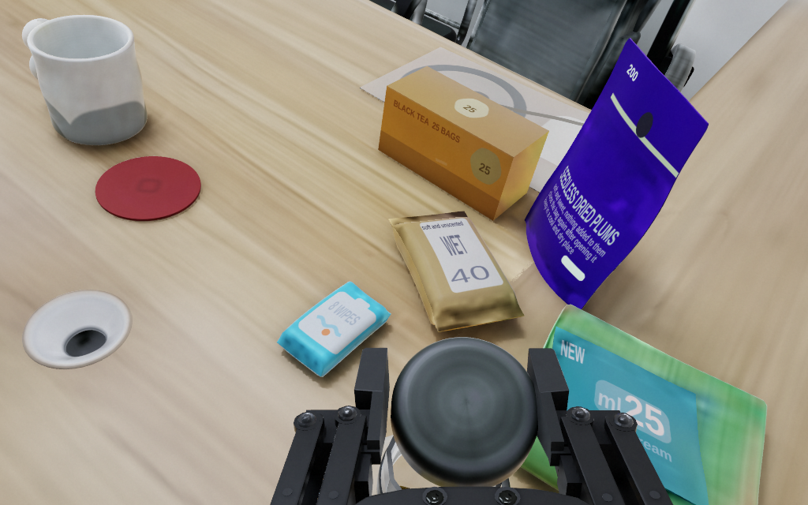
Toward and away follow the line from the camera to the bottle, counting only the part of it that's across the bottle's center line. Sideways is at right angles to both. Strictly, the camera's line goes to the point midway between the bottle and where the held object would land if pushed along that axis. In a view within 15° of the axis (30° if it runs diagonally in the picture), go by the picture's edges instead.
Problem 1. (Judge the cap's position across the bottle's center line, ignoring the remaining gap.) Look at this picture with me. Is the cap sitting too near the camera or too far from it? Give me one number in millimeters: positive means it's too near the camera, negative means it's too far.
-7 mm
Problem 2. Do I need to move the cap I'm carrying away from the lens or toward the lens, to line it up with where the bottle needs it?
I need to move it toward the lens.
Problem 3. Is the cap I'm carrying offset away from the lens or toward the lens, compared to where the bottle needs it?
It's offset away from the lens.
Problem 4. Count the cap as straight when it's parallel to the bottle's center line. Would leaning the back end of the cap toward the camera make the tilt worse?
Yes
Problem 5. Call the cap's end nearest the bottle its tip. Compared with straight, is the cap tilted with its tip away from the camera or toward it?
It's tilted with its tip away from the camera.
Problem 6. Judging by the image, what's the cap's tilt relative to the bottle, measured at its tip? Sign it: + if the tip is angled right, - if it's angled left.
2°
